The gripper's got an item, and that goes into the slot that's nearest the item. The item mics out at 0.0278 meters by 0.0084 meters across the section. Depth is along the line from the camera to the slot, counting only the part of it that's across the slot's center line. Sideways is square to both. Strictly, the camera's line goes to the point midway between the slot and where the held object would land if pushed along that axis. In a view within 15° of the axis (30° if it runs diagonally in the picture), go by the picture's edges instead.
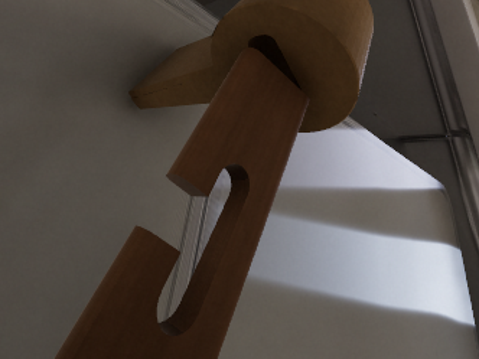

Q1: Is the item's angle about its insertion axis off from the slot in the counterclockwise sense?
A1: Yes.
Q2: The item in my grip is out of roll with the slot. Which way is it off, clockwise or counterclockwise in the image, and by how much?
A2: Counterclockwise, by 14.4°.
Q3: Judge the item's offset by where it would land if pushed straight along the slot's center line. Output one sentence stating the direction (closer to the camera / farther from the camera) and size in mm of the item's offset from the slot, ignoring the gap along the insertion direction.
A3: The item is 1.7 mm closer to the camera.
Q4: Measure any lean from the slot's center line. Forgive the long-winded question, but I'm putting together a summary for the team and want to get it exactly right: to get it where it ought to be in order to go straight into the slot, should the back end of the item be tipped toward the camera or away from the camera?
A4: Toward
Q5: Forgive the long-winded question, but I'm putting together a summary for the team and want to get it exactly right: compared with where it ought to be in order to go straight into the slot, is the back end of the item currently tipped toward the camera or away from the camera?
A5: Away
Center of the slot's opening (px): x=277, y=73
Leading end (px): x=275, y=77
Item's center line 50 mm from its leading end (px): x=192, y=252
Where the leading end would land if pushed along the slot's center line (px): x=279, y=70
